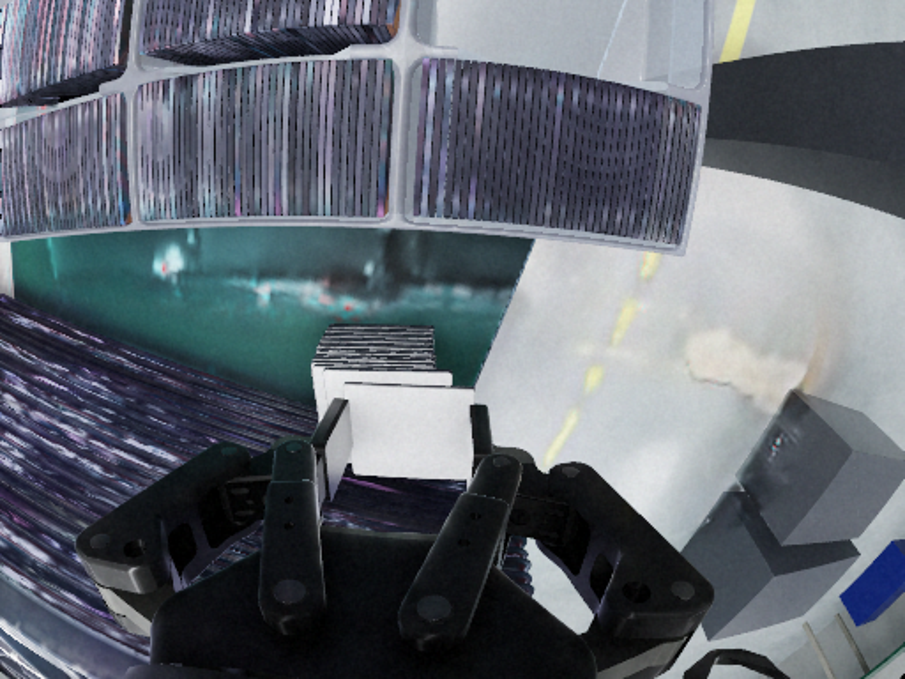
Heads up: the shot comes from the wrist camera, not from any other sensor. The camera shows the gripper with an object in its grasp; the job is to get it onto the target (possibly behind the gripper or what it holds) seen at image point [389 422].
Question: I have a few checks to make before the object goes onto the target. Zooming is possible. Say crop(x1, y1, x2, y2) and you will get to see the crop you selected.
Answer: crop(260, 300, 530, 570)
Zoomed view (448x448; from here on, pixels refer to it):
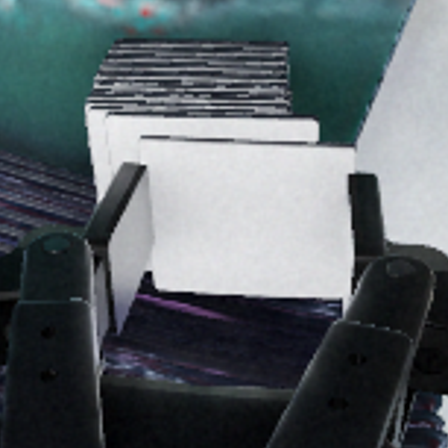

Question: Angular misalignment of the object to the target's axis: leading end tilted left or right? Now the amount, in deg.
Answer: 1° right

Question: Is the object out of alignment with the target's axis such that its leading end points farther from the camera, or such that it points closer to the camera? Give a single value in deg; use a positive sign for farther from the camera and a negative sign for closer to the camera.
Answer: -2

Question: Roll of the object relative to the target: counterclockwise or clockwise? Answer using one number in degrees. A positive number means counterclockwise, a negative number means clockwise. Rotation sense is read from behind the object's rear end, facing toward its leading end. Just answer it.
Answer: -1

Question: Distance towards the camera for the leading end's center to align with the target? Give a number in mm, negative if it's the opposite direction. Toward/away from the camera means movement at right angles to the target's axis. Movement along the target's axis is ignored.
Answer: 3

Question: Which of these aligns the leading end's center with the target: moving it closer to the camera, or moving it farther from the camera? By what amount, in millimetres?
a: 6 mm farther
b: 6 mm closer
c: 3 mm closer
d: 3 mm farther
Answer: c
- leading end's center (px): (247, 220)
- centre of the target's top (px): (214, 202)
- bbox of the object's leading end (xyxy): [138, 133, 357, 293]
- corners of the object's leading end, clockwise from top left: (138, 133), (357, 142), (344, 293), (156, 283)
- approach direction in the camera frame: [-0.01, -0.43, 0.90]
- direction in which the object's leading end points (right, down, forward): [0.00, -0.45, 0.89]
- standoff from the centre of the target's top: 1 mm
